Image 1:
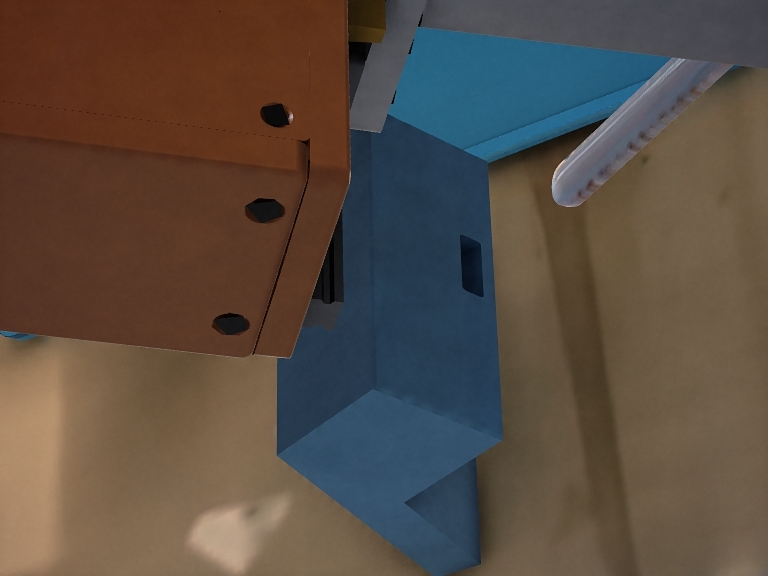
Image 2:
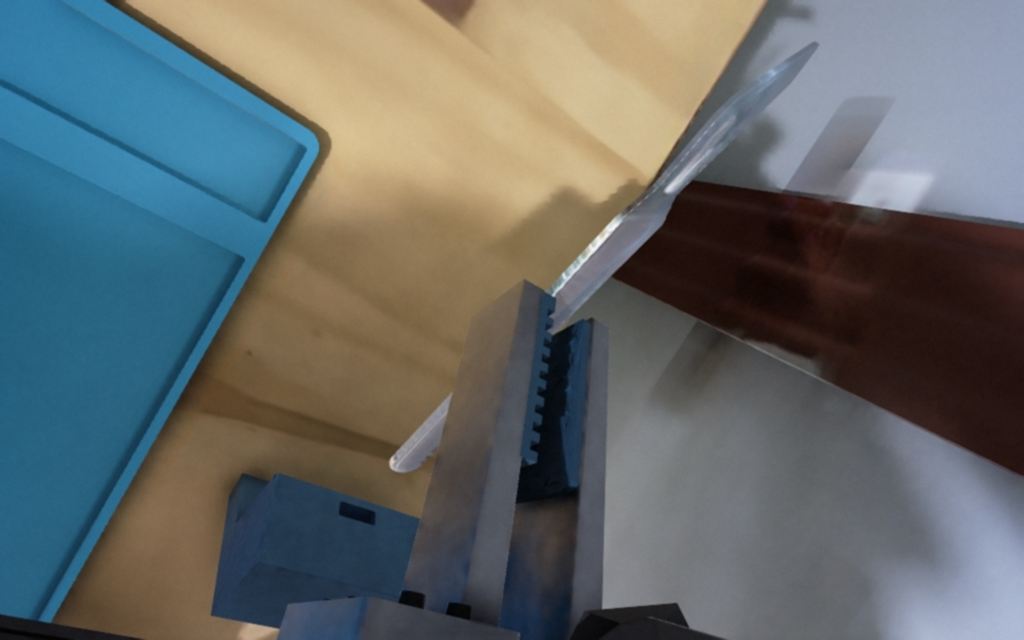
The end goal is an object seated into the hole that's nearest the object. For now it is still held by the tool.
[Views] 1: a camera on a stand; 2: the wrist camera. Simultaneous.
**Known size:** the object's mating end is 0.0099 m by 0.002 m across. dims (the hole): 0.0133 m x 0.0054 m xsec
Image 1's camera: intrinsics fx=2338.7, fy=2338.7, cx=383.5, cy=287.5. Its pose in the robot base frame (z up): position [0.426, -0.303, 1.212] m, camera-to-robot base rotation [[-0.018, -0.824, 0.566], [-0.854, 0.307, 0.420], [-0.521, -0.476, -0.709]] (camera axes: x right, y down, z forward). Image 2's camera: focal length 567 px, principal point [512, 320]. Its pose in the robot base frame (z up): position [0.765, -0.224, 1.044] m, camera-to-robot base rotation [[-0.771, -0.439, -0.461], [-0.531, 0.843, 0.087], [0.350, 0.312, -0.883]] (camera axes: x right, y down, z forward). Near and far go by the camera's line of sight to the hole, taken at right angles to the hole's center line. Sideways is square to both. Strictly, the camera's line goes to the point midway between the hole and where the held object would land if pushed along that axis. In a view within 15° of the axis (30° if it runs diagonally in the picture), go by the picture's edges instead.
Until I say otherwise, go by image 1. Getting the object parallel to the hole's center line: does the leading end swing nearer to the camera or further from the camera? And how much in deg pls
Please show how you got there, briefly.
If it were straight, the object would be seen about 55° from end-on
It's seen about 53° from end-on
Its tail end leans 55 - 53 = 2° nearer to the camera, so its leading end points further from the camera
So: 2° nearer

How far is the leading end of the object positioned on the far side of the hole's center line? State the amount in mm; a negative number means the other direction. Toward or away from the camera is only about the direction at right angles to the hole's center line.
0.0

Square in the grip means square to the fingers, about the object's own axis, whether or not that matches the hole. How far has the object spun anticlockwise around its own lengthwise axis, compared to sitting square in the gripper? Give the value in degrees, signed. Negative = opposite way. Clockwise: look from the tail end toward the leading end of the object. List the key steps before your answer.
Across its leading end, its midline runs from [551, 181] to [559, 210]
Square in the fingers, that would run from [554, 182] to [556, 209]
So it's rolled about 10° anticlockwise
So: 10

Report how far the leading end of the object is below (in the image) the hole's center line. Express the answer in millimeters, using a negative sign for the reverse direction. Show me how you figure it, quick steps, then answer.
Leading end at [555, 195], hole at [471, 265]
Gap along the axis ≈ 26.1 mm
Pushed straight in, it lands at [467, 259]
Its miss has a component of 7.9 px toward the top of the picture
Scale that way ≈ 5.09 px/mm
Offset = 7.9 / 5.09 = 1.6 mm
So: -1.6

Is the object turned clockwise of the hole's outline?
No.

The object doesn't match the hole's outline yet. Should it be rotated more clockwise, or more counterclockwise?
It should be rotated more clockwise.

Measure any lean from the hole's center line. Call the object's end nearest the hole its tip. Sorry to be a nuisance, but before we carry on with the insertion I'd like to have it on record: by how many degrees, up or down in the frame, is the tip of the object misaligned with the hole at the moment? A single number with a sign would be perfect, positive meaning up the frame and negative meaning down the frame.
-6°

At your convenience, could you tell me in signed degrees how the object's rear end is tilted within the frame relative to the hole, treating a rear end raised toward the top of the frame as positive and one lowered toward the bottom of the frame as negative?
+6°

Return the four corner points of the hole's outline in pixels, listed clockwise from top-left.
[459, 233], [480, 242], [483, 298], [462, 289]

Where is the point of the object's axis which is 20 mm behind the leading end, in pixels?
[619, 136]

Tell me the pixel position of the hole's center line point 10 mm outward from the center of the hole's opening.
[504, 242]

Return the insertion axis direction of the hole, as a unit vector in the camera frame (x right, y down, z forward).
[-0.62, 0.45, 0.64]

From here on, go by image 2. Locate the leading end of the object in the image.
[397, 469]

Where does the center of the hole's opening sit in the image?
[357, 513]

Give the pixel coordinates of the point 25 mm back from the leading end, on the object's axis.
[440, 425]

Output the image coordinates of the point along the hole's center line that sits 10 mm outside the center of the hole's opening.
[373, 496]

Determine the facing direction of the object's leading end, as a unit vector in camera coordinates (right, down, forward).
[-0.60, 0.64, 0.48]

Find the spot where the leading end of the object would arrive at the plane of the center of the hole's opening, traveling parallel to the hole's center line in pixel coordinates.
[354, 515]

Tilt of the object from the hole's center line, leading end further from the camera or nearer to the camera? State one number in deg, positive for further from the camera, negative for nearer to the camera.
6

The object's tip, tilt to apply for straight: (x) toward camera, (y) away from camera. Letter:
x
